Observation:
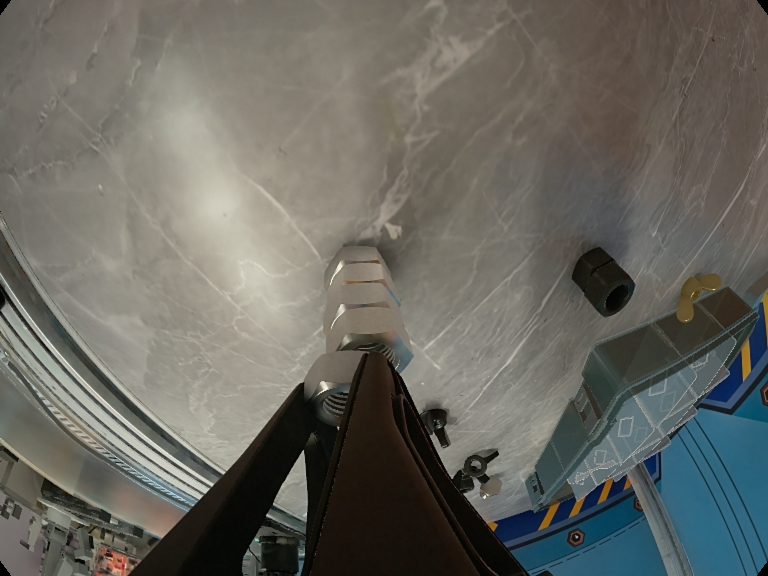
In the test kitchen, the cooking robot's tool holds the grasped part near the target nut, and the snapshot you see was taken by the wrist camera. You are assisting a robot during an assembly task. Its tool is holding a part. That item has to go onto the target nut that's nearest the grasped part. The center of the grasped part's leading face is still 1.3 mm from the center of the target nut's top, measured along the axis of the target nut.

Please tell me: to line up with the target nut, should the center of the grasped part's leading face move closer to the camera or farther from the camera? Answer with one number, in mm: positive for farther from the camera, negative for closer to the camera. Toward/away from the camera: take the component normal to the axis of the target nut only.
-3.4
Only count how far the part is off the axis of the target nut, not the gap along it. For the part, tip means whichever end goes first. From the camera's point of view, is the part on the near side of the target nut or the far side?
The far side.
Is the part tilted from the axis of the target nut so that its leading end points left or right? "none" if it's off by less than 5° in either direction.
none
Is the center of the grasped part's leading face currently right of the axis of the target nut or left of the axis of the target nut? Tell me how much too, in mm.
Left, 7.0 mm
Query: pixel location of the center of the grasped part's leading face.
(347, 375)
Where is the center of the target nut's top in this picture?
(370, 362)
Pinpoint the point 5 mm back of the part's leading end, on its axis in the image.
(348, 388)
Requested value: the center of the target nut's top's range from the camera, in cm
9.6 cm
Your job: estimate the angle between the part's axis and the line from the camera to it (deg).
52°
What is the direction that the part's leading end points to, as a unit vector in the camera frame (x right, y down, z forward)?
[-0.12, -0.59, 0.80]
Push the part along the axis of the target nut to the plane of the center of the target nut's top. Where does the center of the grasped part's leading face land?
(347, 372)
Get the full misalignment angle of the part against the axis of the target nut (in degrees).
1°
